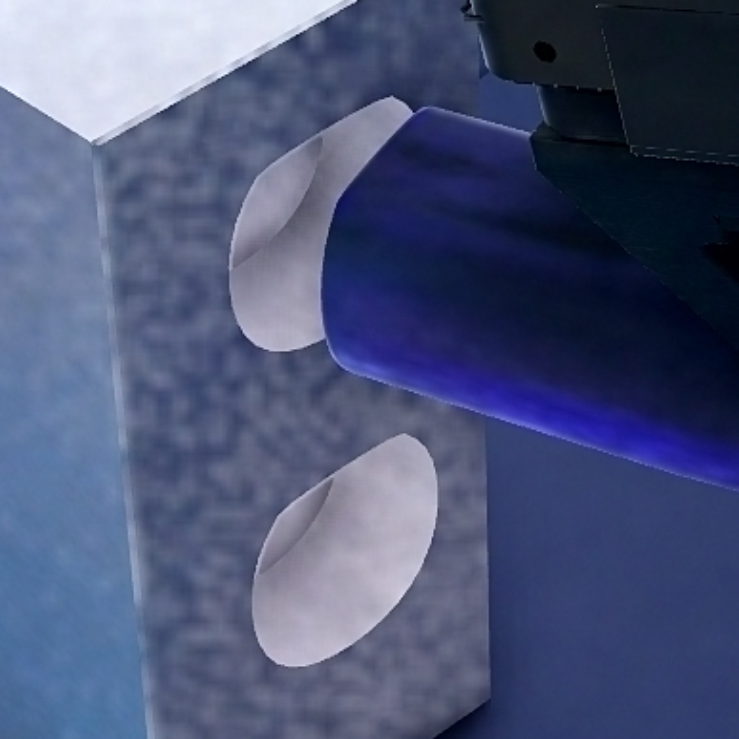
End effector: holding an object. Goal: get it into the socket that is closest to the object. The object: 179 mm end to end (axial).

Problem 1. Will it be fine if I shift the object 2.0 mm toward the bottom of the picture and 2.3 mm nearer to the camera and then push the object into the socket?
Not yet. Swing the object's tail end 13 degrees toward the bottom of the picture and 11 degrees nearer to the camera, pivoting on its leading end. Then make that move, and slide it straight in.
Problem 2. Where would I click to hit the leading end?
(383, 237)
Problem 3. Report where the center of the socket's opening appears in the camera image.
(330, 224)
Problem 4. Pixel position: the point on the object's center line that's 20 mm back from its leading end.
(528, 279)
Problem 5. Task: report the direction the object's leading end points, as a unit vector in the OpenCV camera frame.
[-0.85, -0.27, 0.46]
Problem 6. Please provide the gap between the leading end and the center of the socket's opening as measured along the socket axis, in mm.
6.2
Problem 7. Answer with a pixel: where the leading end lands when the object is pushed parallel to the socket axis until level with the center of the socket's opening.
(348, 216)
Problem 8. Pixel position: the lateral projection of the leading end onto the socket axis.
(365, 245)
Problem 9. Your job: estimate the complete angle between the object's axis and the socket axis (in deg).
17
